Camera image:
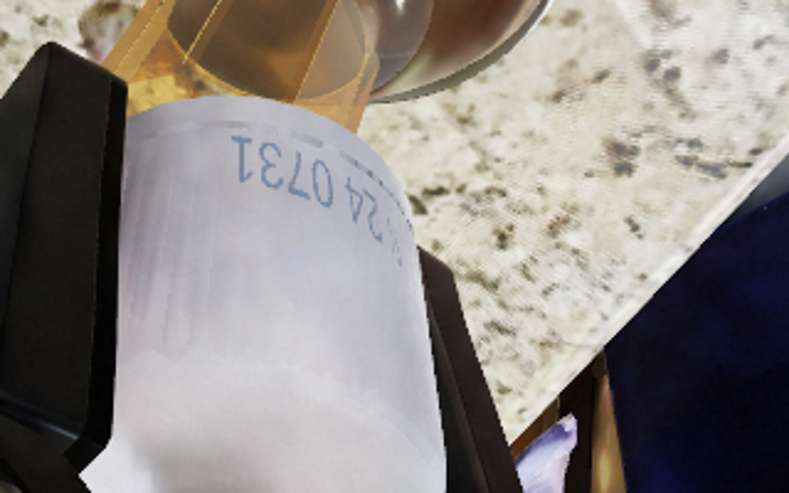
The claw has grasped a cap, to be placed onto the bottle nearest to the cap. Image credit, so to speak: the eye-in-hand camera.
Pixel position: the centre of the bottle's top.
[195, 173]

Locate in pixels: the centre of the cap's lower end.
[232, 237]

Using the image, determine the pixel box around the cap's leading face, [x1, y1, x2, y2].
[58, 94, 413, 352]

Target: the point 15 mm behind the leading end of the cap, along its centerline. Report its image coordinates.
[220, 384]

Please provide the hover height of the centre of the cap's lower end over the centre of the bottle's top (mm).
6.4 mm

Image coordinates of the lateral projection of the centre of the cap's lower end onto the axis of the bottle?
[171, 220]

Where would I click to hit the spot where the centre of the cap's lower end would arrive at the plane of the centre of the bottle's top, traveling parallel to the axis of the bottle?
[253, 189]

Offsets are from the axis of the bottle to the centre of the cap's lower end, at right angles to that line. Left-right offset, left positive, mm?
-5.4 mm

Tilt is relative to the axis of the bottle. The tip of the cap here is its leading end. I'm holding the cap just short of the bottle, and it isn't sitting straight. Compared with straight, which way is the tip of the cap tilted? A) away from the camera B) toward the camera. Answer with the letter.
A

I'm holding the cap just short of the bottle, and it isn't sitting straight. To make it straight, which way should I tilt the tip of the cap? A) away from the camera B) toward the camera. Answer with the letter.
B

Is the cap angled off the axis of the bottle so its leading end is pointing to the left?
Yes
